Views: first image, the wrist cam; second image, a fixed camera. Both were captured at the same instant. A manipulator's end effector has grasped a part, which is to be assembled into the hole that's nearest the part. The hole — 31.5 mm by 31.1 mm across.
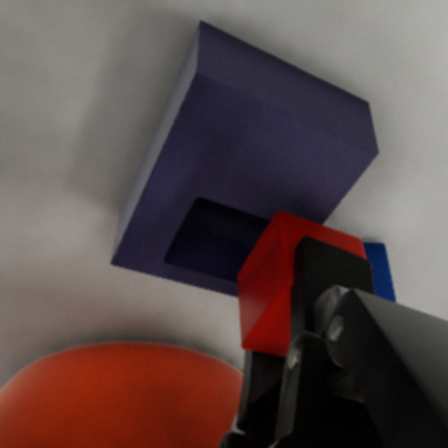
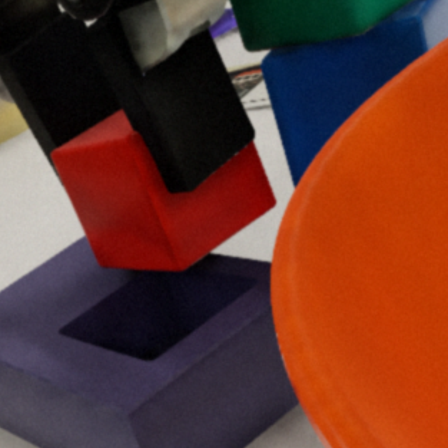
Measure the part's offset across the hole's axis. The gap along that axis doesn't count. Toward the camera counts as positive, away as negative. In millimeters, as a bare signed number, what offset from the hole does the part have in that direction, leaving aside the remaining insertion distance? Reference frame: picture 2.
-18.9
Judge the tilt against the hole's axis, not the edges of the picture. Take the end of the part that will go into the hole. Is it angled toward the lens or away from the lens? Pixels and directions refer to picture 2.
Toward the lens
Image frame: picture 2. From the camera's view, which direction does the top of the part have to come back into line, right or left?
Right
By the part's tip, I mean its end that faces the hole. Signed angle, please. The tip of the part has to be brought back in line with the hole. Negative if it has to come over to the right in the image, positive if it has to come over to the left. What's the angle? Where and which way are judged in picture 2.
4°
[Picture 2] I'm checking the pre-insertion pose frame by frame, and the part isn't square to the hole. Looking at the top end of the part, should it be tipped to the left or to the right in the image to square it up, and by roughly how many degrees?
To the right, about 4°
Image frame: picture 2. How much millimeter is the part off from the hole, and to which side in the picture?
10.7 mm to the right
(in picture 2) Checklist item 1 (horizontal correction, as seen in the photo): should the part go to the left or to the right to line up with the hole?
Left
